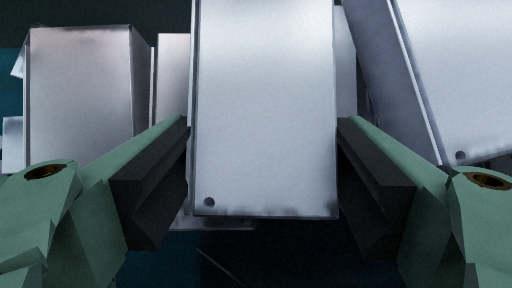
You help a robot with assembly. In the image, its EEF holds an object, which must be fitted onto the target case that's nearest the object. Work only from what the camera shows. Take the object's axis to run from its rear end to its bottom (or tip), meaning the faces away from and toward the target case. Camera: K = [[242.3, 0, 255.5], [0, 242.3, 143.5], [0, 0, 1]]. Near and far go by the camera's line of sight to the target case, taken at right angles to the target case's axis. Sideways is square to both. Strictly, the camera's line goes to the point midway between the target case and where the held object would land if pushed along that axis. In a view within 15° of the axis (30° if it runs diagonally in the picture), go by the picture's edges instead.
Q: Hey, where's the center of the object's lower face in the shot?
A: (263, 103)
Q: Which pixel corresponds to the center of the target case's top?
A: (310, 96)
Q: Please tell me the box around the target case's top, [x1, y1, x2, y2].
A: [260, 3, 360, 196]
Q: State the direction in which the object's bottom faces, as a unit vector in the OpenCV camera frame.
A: [0.06, 0.09, 0.99]
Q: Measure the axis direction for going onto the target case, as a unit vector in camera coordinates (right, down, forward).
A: [-0.03, 0.07, 1.00]
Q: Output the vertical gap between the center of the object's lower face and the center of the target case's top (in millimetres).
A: 4.2 mm
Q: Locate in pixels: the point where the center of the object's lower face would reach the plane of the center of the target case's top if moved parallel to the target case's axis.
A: (263, 105)
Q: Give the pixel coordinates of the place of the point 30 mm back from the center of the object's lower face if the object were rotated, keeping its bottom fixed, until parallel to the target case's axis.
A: (268, 83)
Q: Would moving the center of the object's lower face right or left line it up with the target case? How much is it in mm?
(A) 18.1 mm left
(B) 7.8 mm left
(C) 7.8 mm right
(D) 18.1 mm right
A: D
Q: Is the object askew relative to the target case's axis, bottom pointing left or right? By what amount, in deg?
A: Right, 5 deg
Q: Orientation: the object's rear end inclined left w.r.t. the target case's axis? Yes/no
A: Yes
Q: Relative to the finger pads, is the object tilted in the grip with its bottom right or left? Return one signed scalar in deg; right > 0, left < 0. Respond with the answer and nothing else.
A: 0
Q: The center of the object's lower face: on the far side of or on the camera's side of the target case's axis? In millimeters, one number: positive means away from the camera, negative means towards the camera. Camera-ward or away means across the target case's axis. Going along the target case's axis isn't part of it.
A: -16.5
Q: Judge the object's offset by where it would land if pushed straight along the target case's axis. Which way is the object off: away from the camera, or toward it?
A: toward
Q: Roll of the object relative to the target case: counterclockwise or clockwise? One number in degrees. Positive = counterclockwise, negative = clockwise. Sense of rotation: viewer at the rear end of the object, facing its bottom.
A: 0
